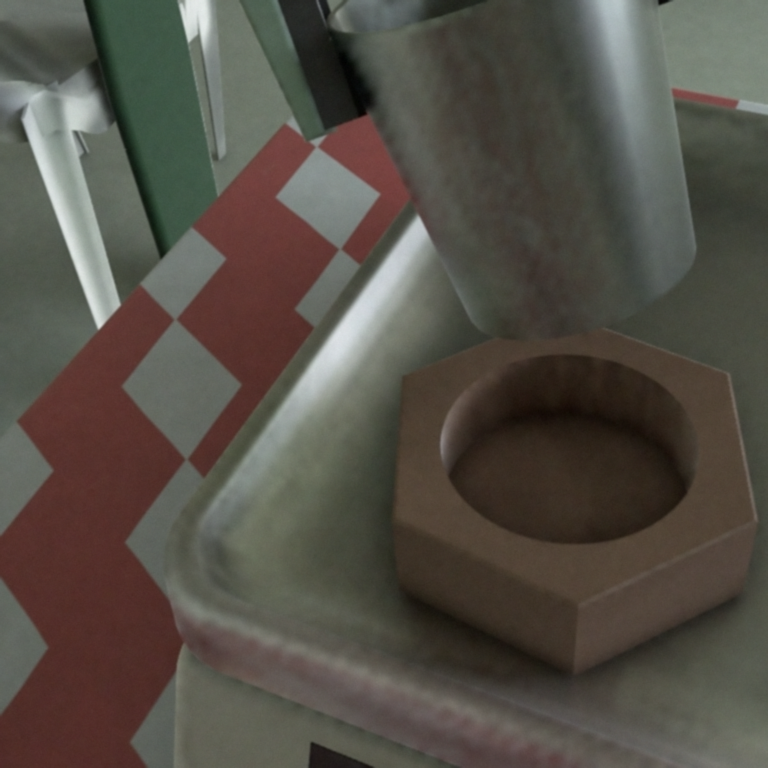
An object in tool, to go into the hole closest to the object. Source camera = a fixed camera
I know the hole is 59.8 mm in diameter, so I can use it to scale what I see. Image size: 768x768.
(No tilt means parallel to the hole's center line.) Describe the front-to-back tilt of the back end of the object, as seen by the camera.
Leaning away from the camera
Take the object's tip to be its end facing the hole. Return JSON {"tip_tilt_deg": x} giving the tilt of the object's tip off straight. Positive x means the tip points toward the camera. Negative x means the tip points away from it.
{"tip_tilt_deg": 13}
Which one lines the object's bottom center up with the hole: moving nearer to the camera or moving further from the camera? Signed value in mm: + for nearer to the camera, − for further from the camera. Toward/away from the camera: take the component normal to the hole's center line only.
25
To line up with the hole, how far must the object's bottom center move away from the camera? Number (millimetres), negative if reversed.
-25
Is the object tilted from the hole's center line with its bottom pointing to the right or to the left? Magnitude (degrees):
right, 19 degrees
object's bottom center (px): (579, 277)
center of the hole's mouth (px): (568, 442)
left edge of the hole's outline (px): (441, 434)
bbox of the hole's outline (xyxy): [440, 354, 698, 544]
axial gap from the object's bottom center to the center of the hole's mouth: 29 mm
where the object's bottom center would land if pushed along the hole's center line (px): (574, 367)
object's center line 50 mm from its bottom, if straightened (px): (590, 90)
